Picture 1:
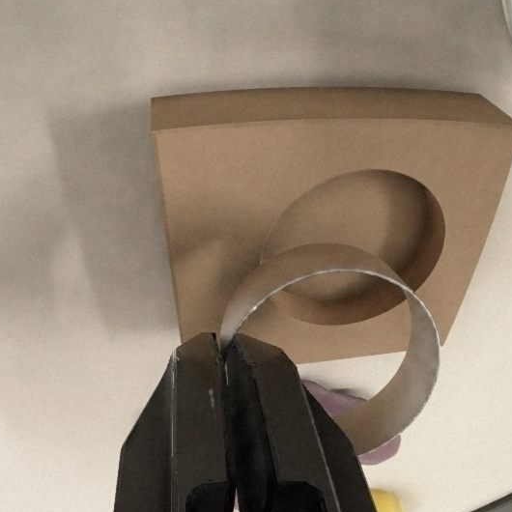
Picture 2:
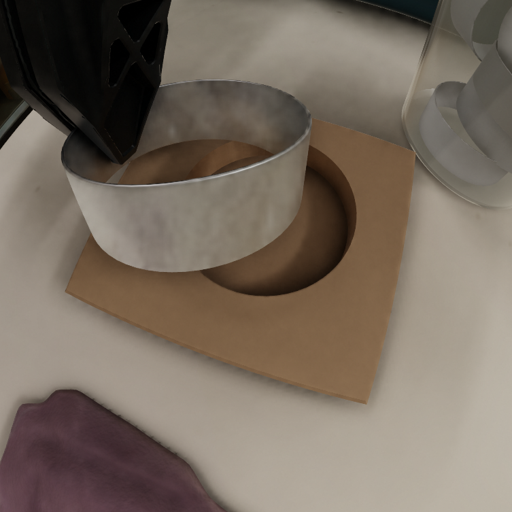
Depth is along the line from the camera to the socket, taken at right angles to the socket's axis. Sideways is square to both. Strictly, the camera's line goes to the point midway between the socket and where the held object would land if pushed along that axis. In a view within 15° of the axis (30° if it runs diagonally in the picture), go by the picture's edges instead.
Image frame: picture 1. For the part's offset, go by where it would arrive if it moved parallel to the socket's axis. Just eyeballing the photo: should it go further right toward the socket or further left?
It should go further right.
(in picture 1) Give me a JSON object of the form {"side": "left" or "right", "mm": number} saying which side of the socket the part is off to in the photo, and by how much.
{"side": "left", "mm": 16.1}
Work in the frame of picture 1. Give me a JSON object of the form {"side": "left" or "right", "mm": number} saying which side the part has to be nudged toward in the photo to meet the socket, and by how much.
{"side": "right", "mm": 16.1}
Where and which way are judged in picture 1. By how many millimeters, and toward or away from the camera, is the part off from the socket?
3.7 mm away from the camera.
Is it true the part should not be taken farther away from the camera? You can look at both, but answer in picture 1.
Yes
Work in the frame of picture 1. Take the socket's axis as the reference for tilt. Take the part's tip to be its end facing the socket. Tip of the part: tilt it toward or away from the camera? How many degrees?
Toward, 22°
